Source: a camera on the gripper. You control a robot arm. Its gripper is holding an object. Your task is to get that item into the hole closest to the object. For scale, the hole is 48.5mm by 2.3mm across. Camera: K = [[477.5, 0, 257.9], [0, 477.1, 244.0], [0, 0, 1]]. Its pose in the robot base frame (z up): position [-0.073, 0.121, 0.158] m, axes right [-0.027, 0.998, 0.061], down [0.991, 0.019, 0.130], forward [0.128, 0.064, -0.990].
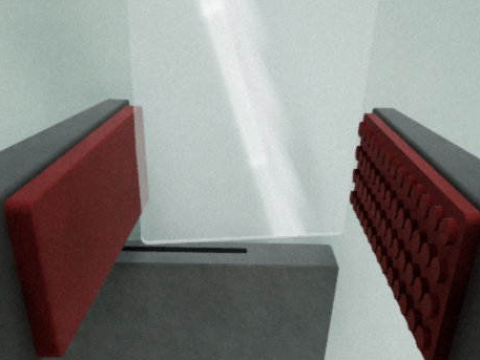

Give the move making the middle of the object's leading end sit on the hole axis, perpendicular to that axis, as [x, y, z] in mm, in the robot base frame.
[0.4, -24.3, 0.9]

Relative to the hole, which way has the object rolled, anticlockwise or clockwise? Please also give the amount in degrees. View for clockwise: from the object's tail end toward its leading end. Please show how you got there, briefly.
Across its leading end, its midline runs from (141,243) to (343,233)
Matched to the hole, that would run from (143,234) to (348,241)
So it's rolled about 10° anticlockwise
Answer: Anticlockwise, 10 degrees

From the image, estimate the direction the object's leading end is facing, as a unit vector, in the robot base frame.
[0.94, -0.01, -0.34]

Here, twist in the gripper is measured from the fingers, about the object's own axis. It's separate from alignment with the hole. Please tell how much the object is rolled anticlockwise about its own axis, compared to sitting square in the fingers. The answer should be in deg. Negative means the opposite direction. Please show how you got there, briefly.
Across its leading end, its midline runs from (141,243) to (343,233)
Square in the fingers, that would run from (144,232) to (349,243)
So it's rolled about 13° anticlockwise
Answer: 13

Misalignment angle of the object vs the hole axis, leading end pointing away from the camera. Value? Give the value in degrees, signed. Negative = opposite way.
-3

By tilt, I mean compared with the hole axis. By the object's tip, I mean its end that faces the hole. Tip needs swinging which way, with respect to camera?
Away from the camera.

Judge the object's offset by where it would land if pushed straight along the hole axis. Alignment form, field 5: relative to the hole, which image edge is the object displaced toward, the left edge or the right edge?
Right edge

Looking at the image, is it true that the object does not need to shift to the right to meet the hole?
Yes

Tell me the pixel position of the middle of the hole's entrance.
(141,248)

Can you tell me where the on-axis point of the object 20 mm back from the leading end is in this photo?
(251,154)

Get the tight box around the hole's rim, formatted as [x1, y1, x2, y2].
[31, 244, 246, 253]

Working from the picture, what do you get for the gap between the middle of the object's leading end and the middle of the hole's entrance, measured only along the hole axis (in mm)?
2.9 mm

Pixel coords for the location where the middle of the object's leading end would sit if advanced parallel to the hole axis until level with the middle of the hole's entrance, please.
(246,248)

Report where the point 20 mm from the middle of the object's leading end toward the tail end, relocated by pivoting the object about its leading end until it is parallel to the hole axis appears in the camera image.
(250,156)

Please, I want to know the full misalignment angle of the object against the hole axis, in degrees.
3 degrees
